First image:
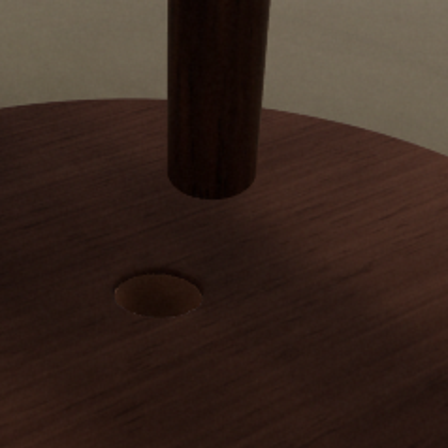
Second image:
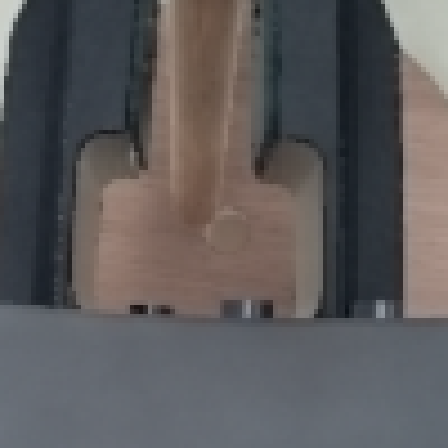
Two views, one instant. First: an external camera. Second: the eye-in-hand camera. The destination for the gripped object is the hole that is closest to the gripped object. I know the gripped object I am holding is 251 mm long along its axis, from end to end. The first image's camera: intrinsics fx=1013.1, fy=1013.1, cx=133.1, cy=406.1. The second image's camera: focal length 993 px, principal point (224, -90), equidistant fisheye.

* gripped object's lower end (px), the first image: (211, 175)
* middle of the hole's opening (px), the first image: (158, 290)
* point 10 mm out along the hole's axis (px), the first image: (161, 229)
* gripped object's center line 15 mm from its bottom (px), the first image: (215, 73)
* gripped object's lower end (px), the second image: (195, 206)
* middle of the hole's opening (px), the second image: (226, 229)
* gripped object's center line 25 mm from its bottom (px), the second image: (197, 175)
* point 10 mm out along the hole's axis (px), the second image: (222, 222)
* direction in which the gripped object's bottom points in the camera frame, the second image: [-0.04, 0.56, 0.83]
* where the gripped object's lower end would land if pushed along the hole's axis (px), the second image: (204, 218)
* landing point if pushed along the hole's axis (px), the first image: (203, 283)
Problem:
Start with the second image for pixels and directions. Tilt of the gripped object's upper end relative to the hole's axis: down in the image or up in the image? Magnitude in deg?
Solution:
4.7° up
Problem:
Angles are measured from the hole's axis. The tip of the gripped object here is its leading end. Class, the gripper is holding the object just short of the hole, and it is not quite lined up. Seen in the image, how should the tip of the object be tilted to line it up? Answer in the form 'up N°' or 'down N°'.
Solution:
up 4.7°
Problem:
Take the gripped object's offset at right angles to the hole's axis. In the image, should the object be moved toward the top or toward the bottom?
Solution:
Bottom
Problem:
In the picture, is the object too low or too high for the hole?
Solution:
It's too high in the picture.
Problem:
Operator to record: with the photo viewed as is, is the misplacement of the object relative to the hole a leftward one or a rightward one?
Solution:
Leftward
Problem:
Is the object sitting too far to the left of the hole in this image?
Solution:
Yes
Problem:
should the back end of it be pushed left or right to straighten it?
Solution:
left
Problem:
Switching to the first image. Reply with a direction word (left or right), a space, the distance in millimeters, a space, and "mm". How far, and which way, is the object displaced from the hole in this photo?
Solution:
right 6.4 mm
